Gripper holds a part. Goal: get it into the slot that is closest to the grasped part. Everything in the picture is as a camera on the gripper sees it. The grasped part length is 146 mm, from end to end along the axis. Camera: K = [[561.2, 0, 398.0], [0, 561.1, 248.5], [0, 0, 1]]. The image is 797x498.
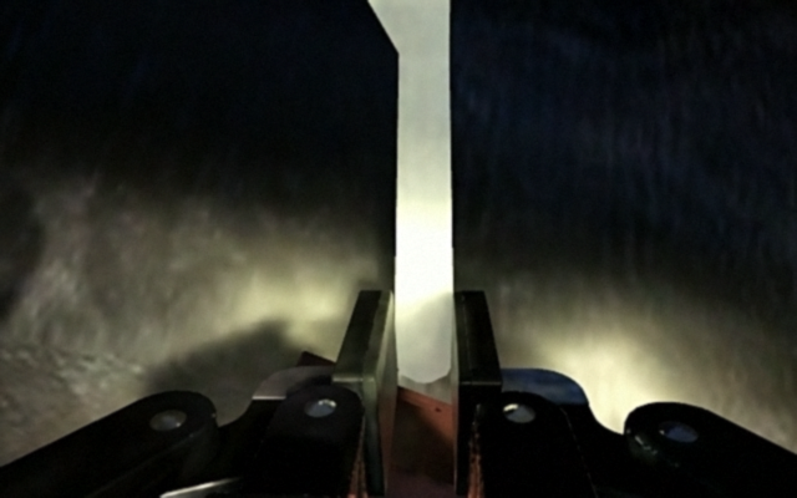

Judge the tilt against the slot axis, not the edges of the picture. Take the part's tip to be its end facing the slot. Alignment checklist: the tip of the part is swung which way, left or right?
right
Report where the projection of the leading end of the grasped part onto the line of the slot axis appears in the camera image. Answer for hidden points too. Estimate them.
(423, 380)
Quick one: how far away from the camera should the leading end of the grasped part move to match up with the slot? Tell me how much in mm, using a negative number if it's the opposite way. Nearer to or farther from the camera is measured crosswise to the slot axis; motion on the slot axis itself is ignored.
0
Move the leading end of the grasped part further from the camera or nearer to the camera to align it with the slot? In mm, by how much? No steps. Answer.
0 mm
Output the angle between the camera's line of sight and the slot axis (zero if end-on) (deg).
60
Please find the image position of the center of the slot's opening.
(413, 401)
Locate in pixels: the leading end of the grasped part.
(425, 381)
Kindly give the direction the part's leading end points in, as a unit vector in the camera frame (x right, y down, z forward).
[0.04, 0.94, 0.33]
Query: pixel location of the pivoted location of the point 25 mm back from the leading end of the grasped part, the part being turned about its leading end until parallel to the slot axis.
(470, 282)
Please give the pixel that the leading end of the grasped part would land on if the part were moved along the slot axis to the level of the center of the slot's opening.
(415, 402)
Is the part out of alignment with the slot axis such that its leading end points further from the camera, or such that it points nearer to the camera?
Further
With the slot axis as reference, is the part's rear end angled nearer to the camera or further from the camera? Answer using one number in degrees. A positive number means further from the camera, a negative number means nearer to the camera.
-8
